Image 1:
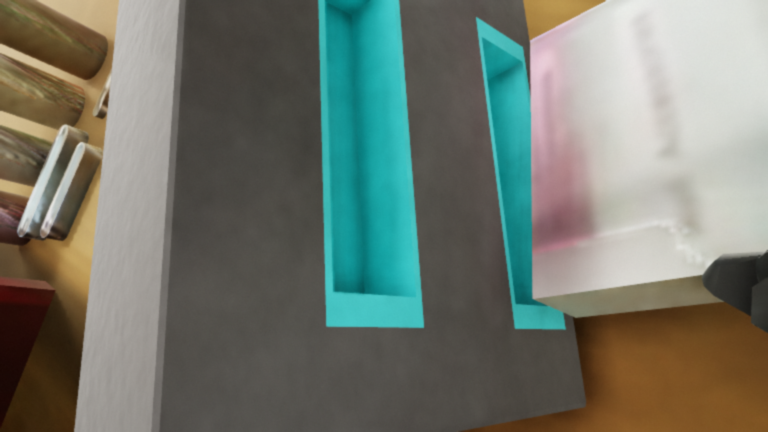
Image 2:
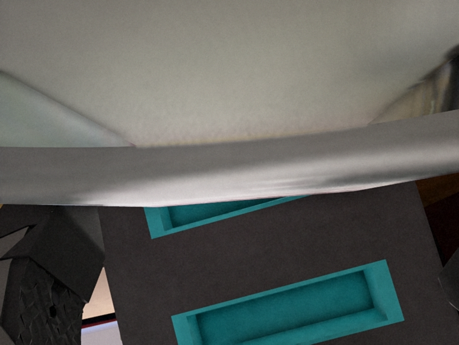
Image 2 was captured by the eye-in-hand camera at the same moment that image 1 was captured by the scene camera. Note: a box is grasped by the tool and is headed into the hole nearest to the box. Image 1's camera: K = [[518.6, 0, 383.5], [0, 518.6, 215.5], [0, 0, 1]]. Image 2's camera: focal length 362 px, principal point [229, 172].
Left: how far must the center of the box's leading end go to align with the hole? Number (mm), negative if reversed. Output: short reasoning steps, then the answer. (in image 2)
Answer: Leading end at [252, 172], hole at [246, 181]
Gap along the axis ≈ 7.7 mm
Pushed straight in, it lands at [252, 174]
Its miss has a component of 5.5 px right
Scale that way ≈ 2.61 px/mm
Offset = 5.5 / 2.61 = 2.1 mm
Final answer: 2.1
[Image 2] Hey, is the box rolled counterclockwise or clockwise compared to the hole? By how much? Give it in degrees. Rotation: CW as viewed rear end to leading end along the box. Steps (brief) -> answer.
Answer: Across its leading end, its midline runs from [155, 181] to [350, 164]
Matched to the hole, that would run from [158, 199] to [346, 146]
So it's rolled about 11° clockwise
Final answer: 11° clockwise
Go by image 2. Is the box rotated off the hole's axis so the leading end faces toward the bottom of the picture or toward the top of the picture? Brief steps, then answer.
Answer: Leading end at [252, 172]
50 mm back along its center line: [256, 150]
If it were straight, that would be at [251, 157]
The difference has a component of 6.2 px toward the top of the picture
At about 4.41 px/mm, that's 6.2 / 4.41 = 1.4 mm
Its rear end leans asin(1.4 / 50) = 2° that way, so its leading end points toward the bottom of the picture
Final answer: down
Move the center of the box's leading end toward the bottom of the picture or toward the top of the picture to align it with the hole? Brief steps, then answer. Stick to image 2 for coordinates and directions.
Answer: Leading end at [252, 172], hole at [246, 181]
Gap along the axis ≈ 7.7 mm
Pushed straight in, it lands at [252, 174]
Its miss has a component of 7.4 px toward the top of the picture
Scale that way ≈ 2.6 px/mm
Offset = 7.4 / 2.6 = 2.8 mm
Final answer: down
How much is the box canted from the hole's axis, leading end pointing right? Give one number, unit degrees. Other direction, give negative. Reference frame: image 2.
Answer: -1
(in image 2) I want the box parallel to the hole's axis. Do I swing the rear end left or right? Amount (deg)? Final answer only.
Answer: 1° left
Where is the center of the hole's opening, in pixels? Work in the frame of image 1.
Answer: [519, 168]
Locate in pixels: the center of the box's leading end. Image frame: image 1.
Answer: [551, 170]
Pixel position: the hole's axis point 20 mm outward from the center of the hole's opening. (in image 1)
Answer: [592, 142]
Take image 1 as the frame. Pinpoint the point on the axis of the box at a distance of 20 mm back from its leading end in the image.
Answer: [632, 146]
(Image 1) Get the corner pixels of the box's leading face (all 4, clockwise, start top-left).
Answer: [530, 40], [565, 75], [575, 317], [532, 299]
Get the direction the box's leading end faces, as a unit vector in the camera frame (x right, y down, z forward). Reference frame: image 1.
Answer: [-0.69, 0.21, 0.69]
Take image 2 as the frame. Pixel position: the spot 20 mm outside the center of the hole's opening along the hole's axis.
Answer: [245, 178]
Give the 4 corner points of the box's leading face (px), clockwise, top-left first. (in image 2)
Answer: [154, 155], [347, 138], [353, 191], [157, 207]
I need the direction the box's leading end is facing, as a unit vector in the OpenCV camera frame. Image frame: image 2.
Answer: [0.04, 0.10, 0.99]
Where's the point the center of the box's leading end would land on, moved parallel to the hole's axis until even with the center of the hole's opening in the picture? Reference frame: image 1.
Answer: [525, 179]
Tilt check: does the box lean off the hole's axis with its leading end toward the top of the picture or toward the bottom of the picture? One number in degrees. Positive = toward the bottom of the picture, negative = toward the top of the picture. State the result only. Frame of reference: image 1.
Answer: -2
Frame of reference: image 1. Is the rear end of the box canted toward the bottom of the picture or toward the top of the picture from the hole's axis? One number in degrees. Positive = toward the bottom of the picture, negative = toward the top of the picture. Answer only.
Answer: 2
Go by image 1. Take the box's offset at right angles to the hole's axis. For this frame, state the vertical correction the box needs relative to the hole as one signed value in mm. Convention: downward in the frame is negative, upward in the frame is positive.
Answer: +3.4 mm
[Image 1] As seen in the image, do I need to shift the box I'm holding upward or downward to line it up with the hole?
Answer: upward
